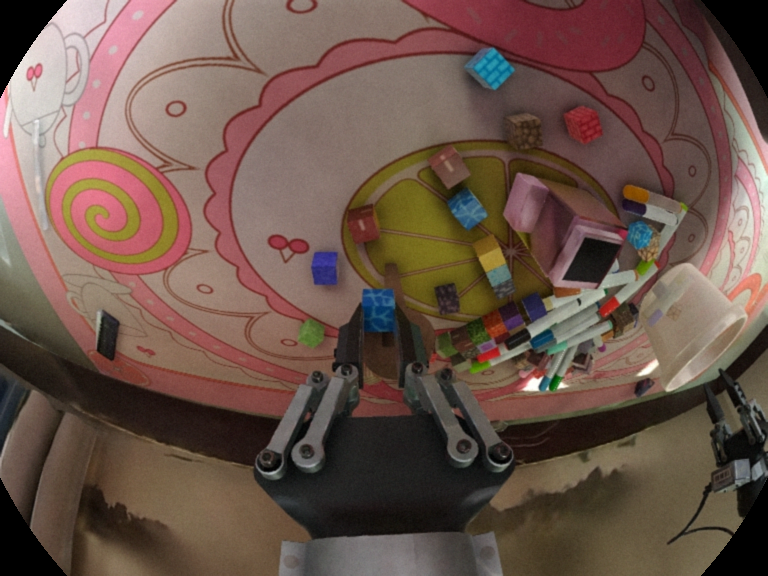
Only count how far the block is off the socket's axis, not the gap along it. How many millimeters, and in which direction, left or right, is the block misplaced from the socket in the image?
13 mm, left
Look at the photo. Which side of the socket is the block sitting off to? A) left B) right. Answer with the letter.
A
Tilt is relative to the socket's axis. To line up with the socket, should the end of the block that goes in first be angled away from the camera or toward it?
away
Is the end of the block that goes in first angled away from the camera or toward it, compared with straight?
toward
